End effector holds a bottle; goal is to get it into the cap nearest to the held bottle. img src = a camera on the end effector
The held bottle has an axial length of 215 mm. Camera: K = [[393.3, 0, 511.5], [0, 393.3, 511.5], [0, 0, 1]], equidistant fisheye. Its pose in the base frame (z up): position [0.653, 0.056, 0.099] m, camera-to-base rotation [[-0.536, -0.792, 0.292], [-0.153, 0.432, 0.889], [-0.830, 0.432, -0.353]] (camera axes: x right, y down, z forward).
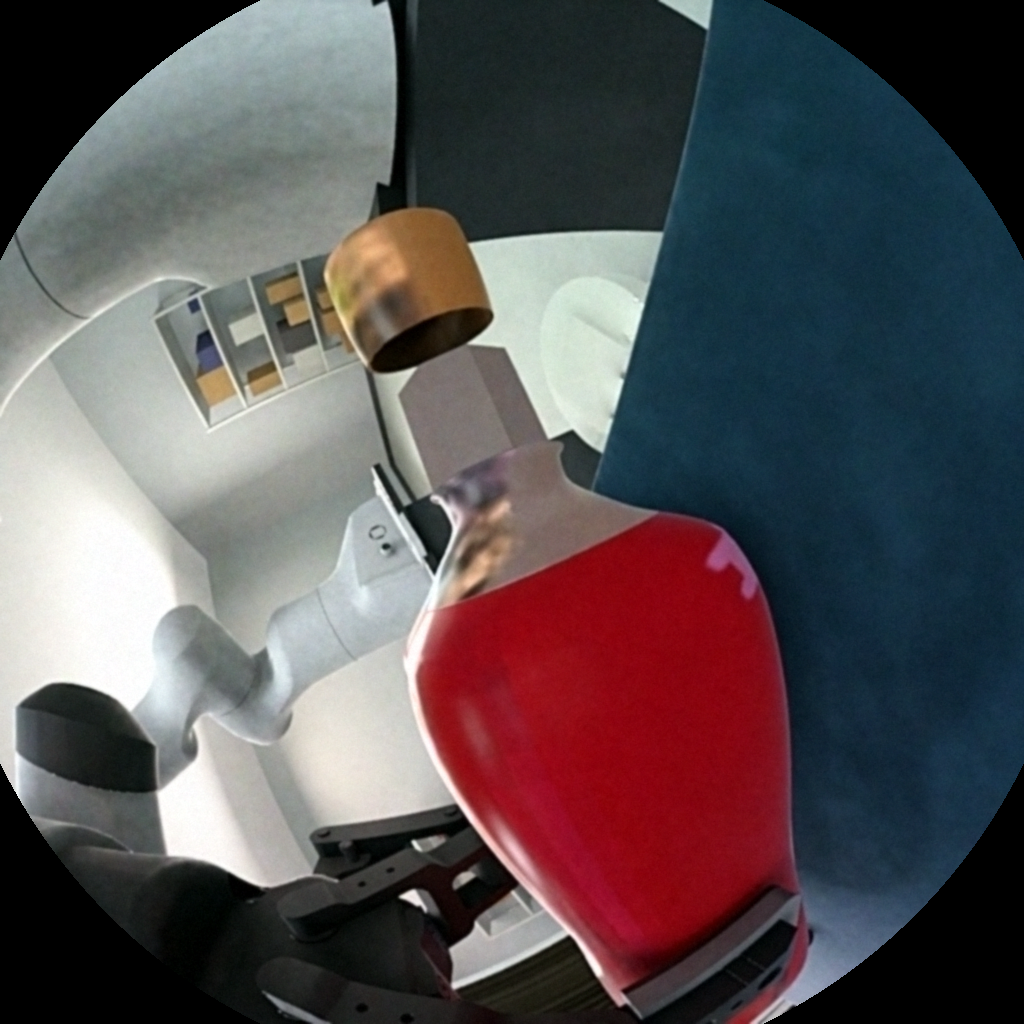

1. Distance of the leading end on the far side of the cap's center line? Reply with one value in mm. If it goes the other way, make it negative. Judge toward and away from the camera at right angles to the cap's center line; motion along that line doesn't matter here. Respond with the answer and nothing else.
3.5
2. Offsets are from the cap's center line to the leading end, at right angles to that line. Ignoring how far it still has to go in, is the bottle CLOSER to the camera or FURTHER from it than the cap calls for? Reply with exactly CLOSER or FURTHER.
FURTHER
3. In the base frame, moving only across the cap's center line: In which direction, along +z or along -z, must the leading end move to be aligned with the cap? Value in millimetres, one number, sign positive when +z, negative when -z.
2.7
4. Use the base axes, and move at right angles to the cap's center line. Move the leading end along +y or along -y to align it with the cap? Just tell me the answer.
-y
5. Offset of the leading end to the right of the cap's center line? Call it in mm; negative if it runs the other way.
1.5
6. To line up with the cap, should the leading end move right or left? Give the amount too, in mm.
Left, 1.5 mm
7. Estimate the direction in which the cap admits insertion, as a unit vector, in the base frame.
[0.88, -0.47, 0.00]
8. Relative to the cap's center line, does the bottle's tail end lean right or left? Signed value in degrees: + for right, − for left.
-1
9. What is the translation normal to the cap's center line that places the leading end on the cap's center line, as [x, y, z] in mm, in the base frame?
[-1.3, -2.4, 2.7]
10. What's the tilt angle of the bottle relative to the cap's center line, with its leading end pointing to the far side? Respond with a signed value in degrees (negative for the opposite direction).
16
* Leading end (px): [455, 379]
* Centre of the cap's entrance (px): [431, 342]
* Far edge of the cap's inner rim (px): [438, 357]
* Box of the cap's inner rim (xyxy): [370, 309, 490, 372]
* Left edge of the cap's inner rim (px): [372, 370]
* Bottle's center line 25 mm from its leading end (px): [501, 488]
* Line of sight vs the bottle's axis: 63°
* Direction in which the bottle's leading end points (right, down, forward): [-0.39, -0.92, 0.11]
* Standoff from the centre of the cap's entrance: 8.6 mm
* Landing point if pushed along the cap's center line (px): [439, 344]
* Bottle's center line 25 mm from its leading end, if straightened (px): [503, 488]
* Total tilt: 16°
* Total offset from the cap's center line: 3.8 mm
